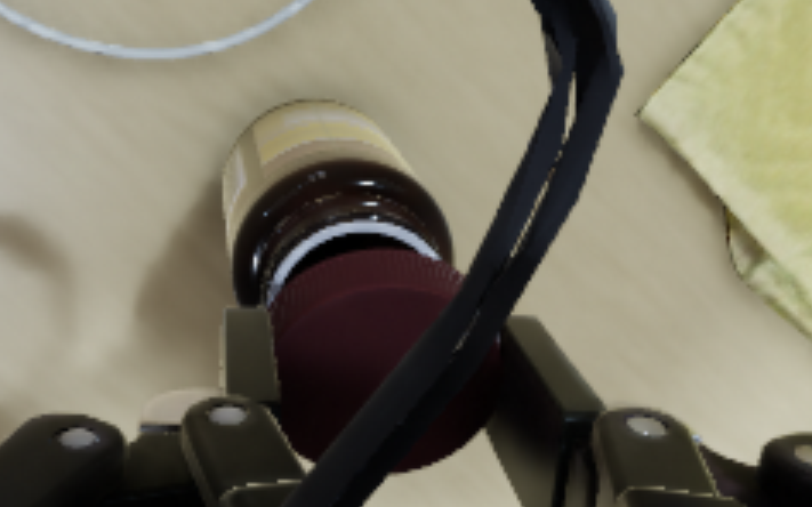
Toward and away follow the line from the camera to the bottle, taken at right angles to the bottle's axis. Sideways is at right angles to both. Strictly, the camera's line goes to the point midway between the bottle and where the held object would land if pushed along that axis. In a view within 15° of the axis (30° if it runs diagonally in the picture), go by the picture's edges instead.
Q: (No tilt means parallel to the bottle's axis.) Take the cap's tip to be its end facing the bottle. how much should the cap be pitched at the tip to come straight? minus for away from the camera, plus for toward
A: -10°

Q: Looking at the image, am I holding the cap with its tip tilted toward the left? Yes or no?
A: No

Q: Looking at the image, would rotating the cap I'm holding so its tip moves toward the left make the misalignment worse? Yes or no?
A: No
